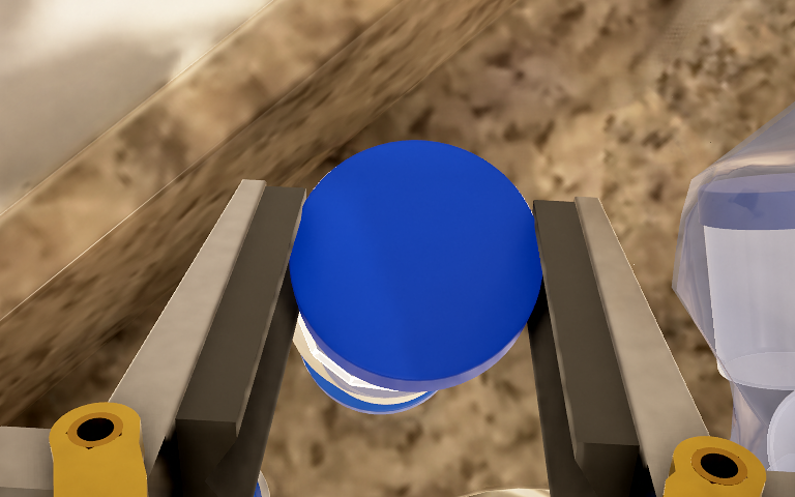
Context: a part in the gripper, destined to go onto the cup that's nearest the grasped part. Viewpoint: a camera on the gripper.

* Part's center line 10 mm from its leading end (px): [416, 254]
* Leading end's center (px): [414, 271]
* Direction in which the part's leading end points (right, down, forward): [-0.01, 0.32, 0.95]
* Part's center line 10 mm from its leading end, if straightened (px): [416, 260]
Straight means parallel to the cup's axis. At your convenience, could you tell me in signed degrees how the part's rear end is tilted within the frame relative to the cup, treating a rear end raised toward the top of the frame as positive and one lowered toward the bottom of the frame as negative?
+6°
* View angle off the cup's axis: 10 deg
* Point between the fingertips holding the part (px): [417, 237]
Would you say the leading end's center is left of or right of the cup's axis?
Right
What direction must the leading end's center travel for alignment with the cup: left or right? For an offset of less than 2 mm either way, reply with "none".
Left
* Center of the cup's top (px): [386, 296]
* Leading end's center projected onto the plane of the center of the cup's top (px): [411, 296]
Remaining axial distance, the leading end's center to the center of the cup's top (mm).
Unclear when looking along the axis: about 19 to 41 mm. A side view would settle it.
